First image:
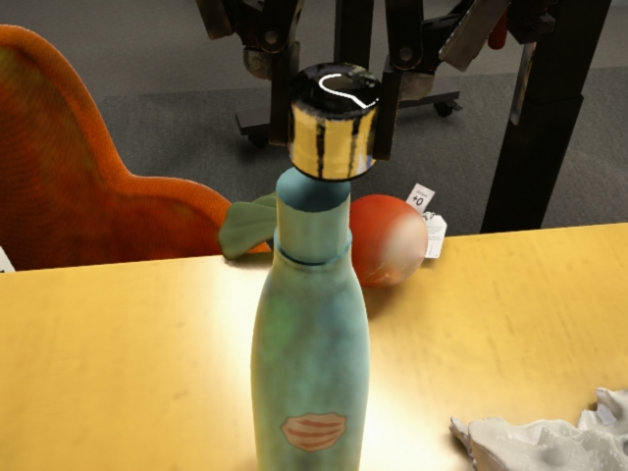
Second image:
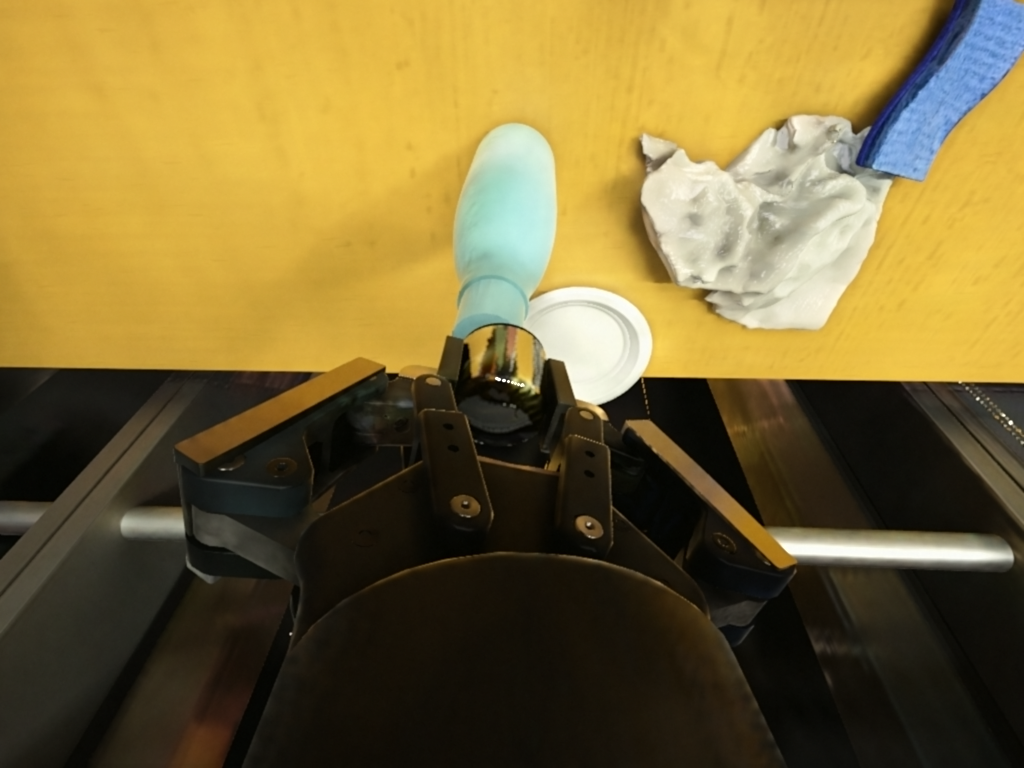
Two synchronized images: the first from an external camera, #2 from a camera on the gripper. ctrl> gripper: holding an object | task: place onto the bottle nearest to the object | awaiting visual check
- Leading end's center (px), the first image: (332, 154)
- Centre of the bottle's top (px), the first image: (313, 186)
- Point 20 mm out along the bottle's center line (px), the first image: (314, 150)
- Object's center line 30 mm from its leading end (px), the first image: (334, 94)
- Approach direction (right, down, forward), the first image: [-0.01, 0.70, 0.72]
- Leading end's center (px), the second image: (502, 358)
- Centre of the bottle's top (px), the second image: (486, 343)
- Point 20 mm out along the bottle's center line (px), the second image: (482, 372)
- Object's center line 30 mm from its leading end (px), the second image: (496, 408)
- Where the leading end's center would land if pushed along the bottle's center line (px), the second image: (504, 338)
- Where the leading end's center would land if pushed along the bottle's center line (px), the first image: (331, 179)

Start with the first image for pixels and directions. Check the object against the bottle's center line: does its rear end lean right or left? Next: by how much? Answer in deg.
0 deg

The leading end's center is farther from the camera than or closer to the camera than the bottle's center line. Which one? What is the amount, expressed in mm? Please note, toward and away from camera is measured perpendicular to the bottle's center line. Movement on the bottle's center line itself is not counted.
Farther, 4.6 mm

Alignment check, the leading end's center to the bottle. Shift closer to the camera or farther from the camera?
Closer
